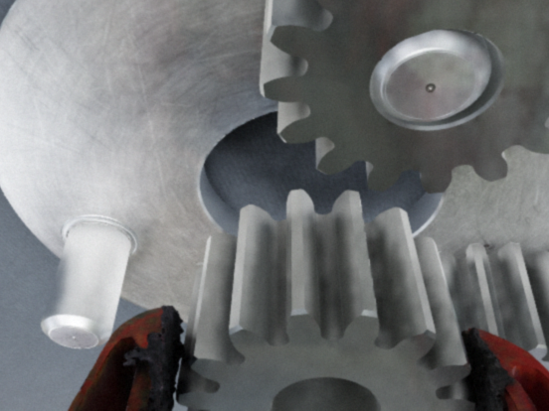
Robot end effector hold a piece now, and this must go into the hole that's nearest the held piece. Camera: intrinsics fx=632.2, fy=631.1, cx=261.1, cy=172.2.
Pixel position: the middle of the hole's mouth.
[319, 195]

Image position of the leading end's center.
[317, 283]

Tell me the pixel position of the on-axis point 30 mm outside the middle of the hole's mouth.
[321, 325]

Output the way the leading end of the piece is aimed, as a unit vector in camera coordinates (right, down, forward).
[0.03, -0.58, 0.81]

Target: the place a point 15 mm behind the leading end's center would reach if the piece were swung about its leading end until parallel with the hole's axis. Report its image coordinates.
[318, 365]

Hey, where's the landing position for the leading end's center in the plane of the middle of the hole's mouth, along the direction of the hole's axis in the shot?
[316, 172]

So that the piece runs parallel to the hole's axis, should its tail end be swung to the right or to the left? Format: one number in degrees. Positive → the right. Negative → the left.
-2

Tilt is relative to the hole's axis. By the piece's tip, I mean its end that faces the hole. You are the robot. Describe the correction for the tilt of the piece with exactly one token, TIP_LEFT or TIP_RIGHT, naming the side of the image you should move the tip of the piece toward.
TIP_RIGHT

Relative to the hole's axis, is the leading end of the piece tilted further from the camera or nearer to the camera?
further

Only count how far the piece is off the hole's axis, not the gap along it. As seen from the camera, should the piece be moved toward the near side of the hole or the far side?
far

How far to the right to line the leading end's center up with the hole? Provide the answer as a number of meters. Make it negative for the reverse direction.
0.001
